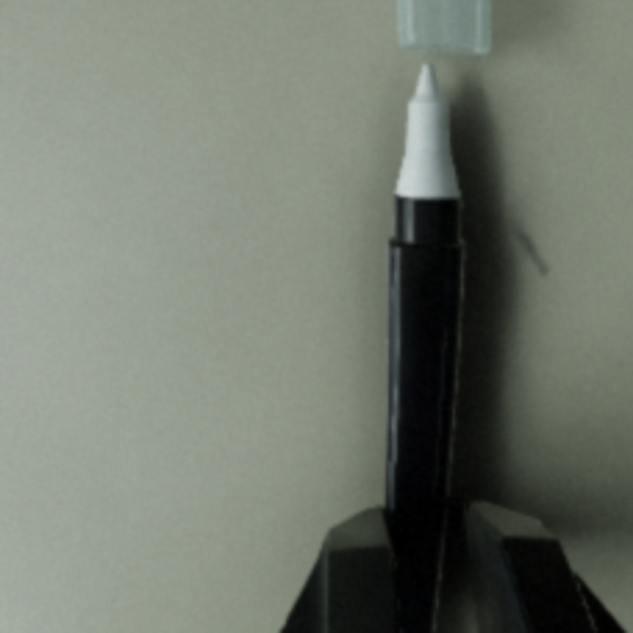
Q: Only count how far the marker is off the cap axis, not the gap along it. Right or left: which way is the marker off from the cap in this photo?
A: It's off to the left.
